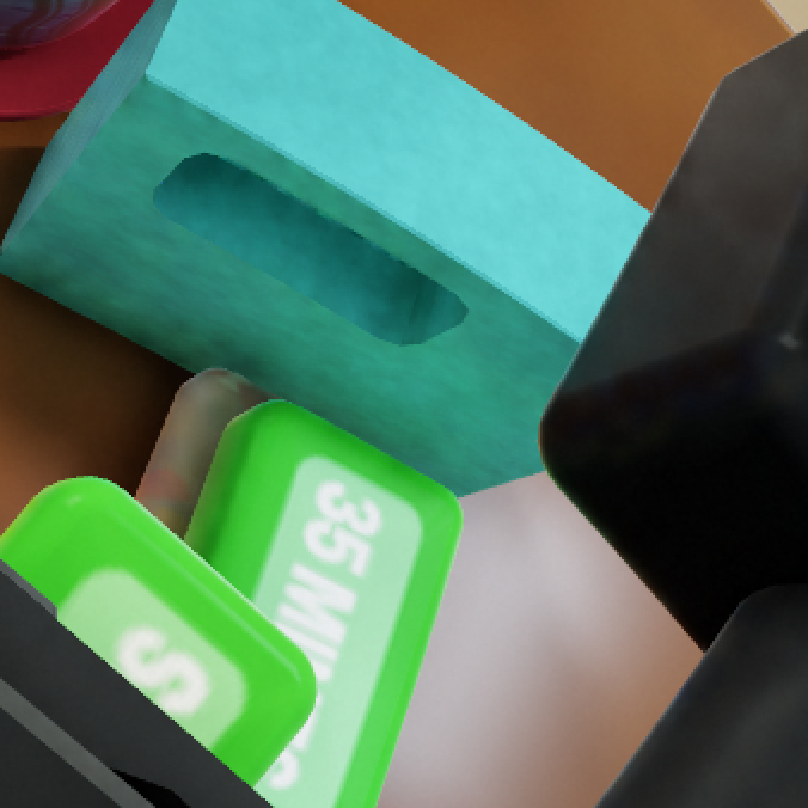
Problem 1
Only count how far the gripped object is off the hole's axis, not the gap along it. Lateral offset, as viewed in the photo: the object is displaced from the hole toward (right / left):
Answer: Right

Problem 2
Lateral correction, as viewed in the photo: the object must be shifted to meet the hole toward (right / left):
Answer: Left

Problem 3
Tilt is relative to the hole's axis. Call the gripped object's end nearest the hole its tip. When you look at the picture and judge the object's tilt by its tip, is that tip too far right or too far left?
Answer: The tip is too far right.

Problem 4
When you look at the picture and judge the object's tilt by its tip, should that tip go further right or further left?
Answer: The tip should go further left.

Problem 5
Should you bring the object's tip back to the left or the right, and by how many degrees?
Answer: The left, 18°

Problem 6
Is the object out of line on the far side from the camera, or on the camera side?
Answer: On the camera side, 11.0 mm.

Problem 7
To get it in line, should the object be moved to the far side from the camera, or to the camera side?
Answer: To the far side from the camera, 11.0 mm.

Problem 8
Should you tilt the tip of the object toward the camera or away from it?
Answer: away

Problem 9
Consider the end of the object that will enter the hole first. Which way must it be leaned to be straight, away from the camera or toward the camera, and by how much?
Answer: Away from the camera, 7°

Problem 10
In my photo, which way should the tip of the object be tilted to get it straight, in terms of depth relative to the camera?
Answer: Away from the camera
